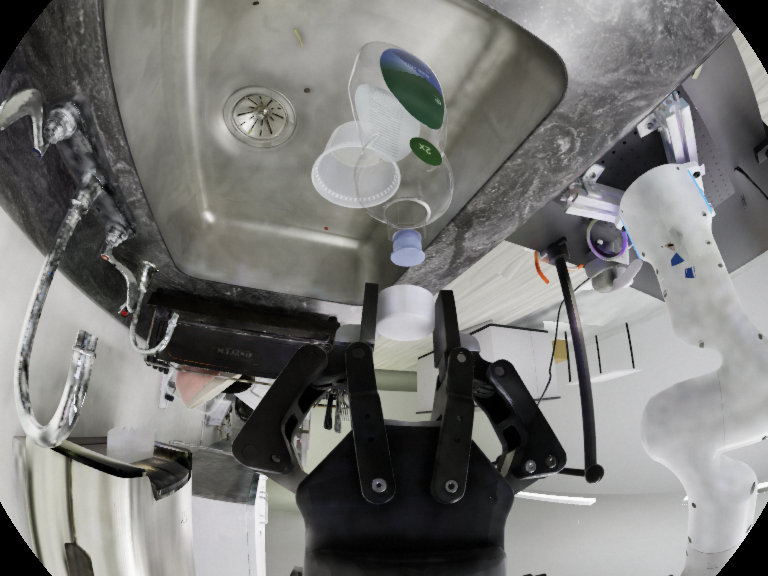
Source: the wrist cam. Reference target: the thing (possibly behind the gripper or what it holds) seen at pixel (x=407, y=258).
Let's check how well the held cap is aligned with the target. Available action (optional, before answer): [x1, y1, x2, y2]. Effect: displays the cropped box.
[340, 220, 480, 360]
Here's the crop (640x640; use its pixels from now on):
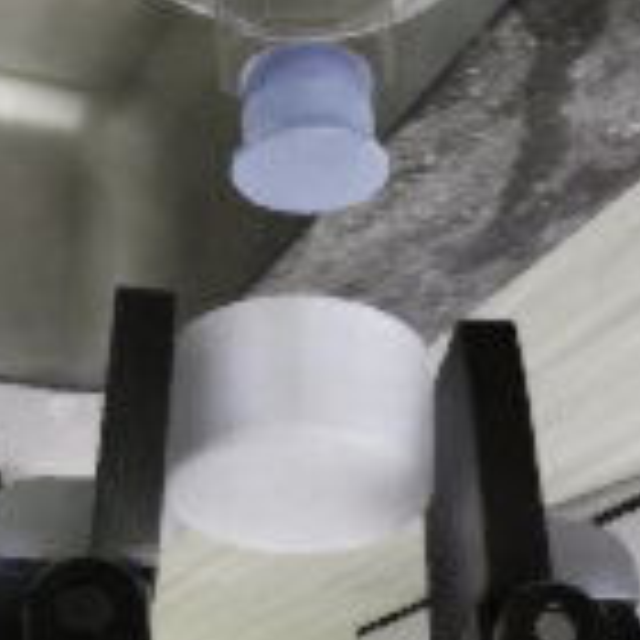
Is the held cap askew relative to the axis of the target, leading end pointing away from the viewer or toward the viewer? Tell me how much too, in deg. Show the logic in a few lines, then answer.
If it were straight, the held cap would be seen about 67° from end-on
It's seen about 59° from end-on
Its tail end leans 67 - 59 = 8° toward the viewer, so its leading end points away from the viewer
So: 8° away
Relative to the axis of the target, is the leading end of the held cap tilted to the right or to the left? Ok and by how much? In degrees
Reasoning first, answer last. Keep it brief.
Leading end at (298, 368)
10 mm back along its center line: (296, 442)
If it were straight, that would be at (299, 447)
The difference has a component of 2.7 px to the left
At about 8.56 px/mm, that's 2.7 / 8.56 = 0.3 mm
Its tail end leans asin(0.3 / 10) = 2° that way, so its leading end points to the right
So: 2° right
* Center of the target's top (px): (309, 174)
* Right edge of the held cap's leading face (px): (431, 369)
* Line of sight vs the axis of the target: 59°
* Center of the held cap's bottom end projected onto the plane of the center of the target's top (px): (294, 173)
